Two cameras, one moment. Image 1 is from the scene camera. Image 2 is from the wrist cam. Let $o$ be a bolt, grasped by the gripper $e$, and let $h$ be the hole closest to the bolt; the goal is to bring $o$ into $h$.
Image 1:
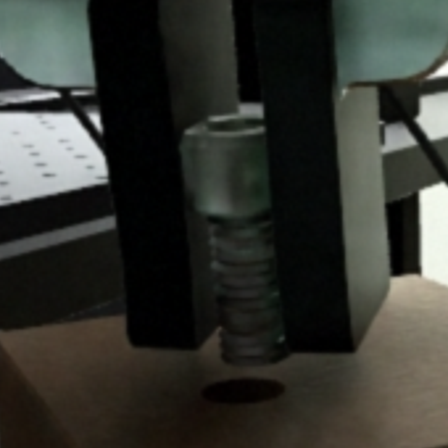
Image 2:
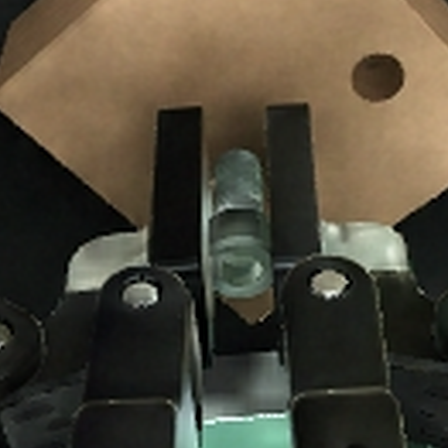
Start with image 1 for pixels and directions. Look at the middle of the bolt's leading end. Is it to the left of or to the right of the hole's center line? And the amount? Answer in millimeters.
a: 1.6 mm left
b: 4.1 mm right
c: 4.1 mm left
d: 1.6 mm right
d
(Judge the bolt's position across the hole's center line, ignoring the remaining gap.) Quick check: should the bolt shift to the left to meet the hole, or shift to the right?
It should shift to the left.
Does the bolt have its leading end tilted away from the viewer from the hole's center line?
yes
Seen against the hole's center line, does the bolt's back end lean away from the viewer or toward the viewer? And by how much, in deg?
toward, 6.0 deg
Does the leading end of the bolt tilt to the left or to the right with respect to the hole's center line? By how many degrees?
right, 2.2 deg
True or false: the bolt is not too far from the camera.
False
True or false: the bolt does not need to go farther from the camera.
True
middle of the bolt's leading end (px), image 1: [256, 352]
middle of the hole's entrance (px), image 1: [243, 390]
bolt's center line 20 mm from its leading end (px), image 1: [240, 171]
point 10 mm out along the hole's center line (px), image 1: [238, 296]
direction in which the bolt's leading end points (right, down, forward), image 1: [0.06, 0.95, 0.29]
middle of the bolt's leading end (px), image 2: [237, 167]
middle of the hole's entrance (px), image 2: [238, 184]
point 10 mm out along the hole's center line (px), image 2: [239, 217]
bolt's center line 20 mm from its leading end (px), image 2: [240, 249]
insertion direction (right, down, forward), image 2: [-0.02, -0.56, 0.83]
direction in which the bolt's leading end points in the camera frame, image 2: [-0.02, -0.65, 0.76]
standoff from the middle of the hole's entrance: 2.6 mm
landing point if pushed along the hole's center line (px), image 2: [237, 159]
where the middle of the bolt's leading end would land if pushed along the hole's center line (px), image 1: [258, 376]
